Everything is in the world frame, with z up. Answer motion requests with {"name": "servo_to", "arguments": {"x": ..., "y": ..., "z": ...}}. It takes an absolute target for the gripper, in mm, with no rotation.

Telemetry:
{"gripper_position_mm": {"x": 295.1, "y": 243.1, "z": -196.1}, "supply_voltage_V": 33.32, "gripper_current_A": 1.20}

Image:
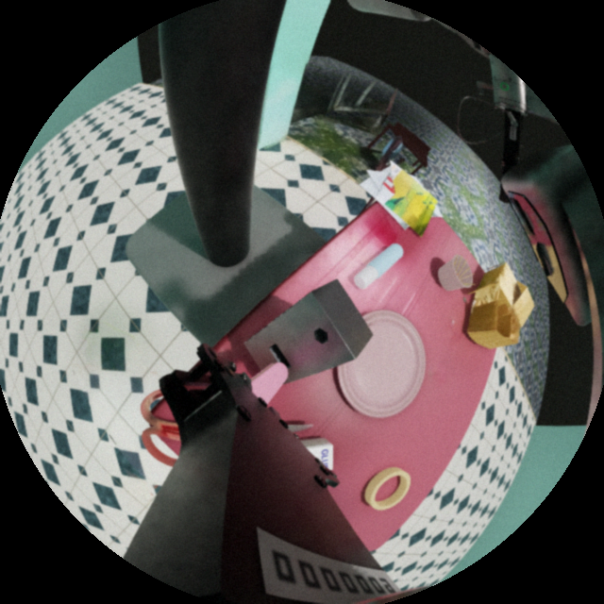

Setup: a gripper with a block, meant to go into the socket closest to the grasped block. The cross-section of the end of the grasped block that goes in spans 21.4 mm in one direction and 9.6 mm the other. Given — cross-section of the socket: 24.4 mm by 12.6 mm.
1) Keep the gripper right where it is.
{"name": "servo_to", "arguments": {"x": 295.1, "y": 243.1, "z": -196.1}}
